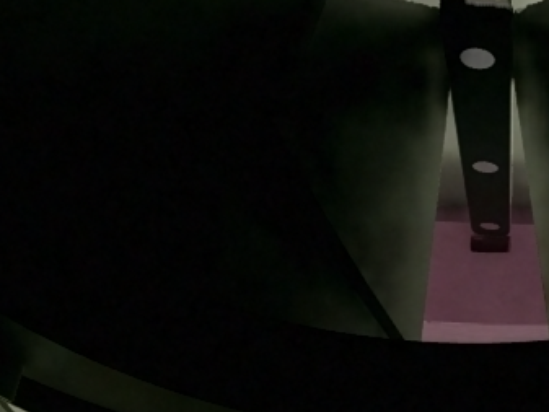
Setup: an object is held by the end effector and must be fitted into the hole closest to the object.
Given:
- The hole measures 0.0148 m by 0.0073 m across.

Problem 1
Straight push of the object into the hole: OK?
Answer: No. Tilt the object's back end 3° right and 6° farther from the camera, pivoting on its leading end. Roll it 6° counterclockwise, as seen from its back end. Then guide it straight in.
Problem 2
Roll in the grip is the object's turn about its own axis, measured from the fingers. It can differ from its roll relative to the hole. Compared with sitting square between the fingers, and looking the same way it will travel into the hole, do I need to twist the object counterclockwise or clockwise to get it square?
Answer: counterclockwise
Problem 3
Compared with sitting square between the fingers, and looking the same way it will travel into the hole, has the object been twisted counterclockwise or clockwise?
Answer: clockwise
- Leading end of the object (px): (491, 230)
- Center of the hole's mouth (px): (490, 243)
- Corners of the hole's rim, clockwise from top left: (470, 234), (510, 235), (510, 253), (469, 252)
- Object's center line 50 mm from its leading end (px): (487, 171)
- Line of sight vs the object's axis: 19°
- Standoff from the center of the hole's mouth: 12.3 mm
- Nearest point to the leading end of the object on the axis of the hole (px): (492, 230)
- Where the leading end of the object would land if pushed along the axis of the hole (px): (489, 243)
